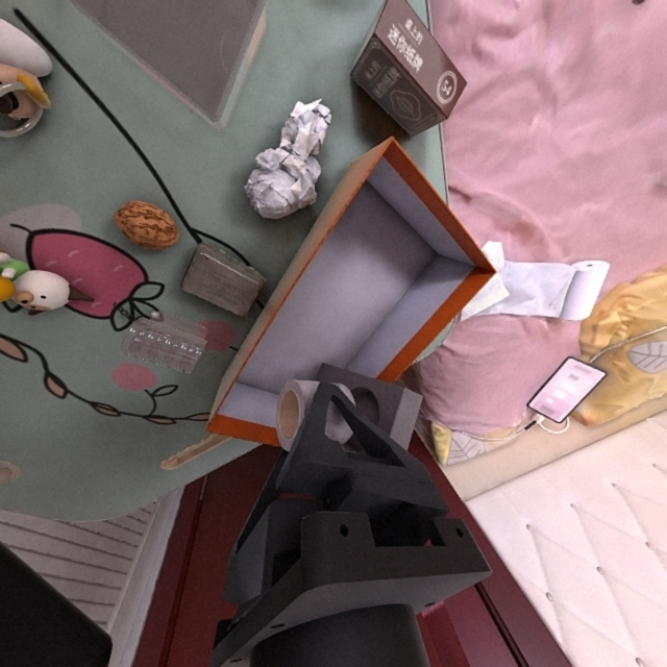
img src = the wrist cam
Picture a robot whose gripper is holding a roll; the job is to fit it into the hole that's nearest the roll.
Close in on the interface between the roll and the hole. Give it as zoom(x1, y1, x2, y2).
zoom(260, 300, 430, 470)
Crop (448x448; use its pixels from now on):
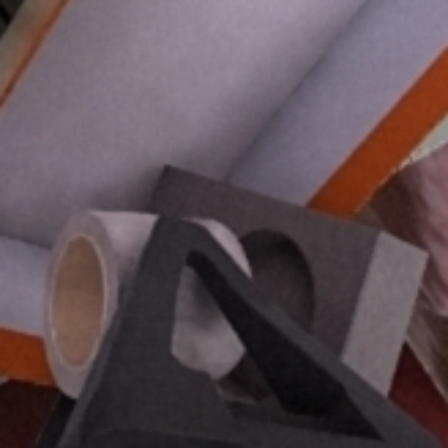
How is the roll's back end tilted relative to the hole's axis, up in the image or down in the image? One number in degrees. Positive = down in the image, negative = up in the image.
14
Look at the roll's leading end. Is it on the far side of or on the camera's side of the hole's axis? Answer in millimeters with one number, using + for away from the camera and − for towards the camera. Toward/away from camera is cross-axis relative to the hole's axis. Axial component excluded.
3
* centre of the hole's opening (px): [251, 309]
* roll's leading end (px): [205, 295]
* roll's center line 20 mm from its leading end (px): [149, 297]
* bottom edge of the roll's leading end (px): [198, 377]
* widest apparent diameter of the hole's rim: 175 px
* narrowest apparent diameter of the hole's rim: 112 px
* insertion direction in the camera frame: [0.78, 0.42, 0.47]
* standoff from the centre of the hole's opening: 17 mm
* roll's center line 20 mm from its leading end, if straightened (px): [152, 279]
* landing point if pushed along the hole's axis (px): [245, 308]
